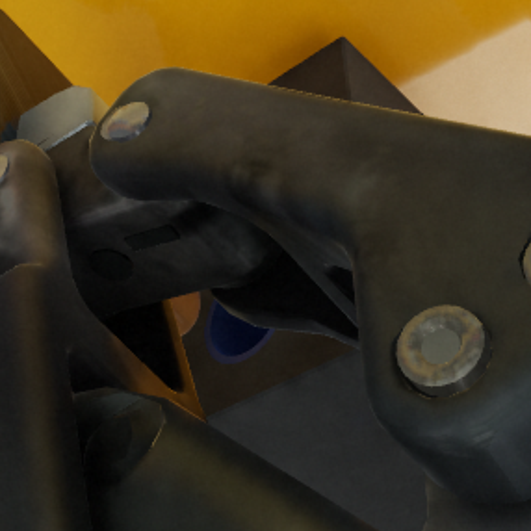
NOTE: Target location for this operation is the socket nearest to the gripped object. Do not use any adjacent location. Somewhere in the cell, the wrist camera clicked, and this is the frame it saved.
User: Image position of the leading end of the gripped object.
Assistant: (185, 316)

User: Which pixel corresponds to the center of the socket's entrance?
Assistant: (244, 311)

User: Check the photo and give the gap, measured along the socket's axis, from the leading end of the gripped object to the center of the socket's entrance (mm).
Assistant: 15 mm

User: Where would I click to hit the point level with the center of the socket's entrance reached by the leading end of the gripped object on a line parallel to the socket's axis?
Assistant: (245, 369)

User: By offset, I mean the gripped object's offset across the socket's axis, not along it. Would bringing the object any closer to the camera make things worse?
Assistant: Yes

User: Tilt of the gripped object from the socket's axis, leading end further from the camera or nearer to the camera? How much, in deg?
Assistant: Further, 10°

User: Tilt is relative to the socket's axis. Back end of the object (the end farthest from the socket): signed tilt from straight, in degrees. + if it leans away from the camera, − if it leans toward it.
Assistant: -10°
